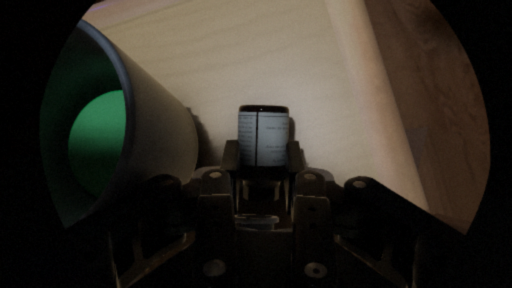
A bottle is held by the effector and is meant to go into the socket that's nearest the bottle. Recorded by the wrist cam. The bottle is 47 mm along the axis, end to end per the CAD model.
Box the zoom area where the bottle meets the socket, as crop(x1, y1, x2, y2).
crop(180, 70, 370, 260)
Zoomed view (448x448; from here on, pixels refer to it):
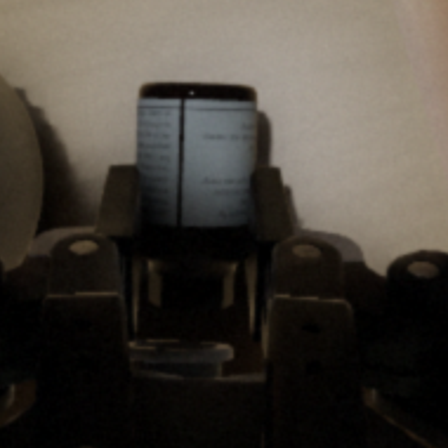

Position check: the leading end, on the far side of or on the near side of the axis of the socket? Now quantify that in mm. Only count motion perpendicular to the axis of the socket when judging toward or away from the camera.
Hard to tell from this view: somewhere between 8 mm to the near side and 17 mm to the far side. I'd look again from closer, or from another side.

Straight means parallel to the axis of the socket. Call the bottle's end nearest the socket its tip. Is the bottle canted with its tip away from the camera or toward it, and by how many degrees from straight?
Tip away from the camera, 10.5°

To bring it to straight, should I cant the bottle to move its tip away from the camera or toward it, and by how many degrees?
Tip toward the camera, 10.5°
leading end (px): (190, 302)
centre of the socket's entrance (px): (175, 345)
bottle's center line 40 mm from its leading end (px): (196, 118)
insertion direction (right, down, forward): [-0.02, 0.99, -0.11]

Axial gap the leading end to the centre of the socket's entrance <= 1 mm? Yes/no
no
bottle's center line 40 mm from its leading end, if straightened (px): (194, 120)
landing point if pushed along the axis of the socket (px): (190, 345)
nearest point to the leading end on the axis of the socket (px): (176, 301)
